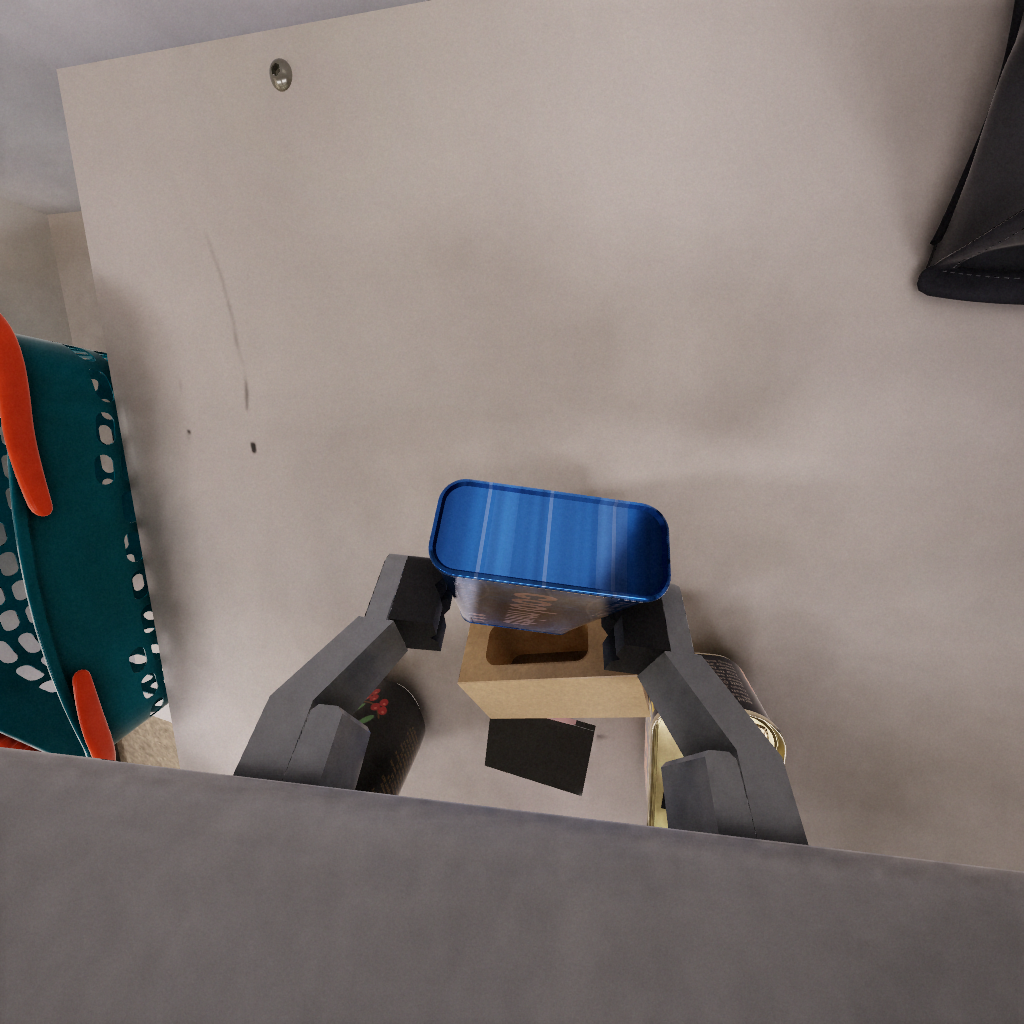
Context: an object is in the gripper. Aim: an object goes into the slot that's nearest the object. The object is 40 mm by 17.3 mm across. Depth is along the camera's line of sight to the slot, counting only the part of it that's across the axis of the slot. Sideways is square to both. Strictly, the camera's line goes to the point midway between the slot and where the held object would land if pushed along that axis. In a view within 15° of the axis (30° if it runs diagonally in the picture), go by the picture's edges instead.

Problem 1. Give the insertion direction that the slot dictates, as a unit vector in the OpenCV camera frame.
[0.33, 0.72, 0.61]
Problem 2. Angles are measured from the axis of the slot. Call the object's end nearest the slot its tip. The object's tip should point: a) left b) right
b
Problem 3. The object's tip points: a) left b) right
a
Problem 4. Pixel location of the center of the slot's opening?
[535, 640]
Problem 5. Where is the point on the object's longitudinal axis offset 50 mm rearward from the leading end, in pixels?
[533, 573]
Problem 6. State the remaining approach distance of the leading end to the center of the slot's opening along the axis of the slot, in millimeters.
22.1 mm
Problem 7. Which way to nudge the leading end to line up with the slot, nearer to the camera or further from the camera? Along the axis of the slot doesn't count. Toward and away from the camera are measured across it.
Nearer
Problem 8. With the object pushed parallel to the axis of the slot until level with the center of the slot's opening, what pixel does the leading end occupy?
[535, 636]
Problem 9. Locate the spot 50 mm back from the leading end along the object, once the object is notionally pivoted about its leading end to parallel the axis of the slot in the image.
[459, 501]
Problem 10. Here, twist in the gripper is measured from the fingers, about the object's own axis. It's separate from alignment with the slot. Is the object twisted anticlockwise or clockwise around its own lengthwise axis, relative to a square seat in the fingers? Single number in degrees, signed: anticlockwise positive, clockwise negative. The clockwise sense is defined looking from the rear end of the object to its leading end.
-1
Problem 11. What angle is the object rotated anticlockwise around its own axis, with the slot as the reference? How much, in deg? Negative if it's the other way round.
-4
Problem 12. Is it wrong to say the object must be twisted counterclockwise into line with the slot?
No
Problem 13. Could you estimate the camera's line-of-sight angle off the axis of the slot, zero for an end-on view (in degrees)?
34°
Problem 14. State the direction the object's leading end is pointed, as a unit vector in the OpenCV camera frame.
[-0.06, 0.37, 0.93]
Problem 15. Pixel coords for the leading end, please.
[517, 604]
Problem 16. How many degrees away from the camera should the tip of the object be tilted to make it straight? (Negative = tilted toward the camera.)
-35°
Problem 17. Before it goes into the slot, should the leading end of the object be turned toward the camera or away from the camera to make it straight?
toward
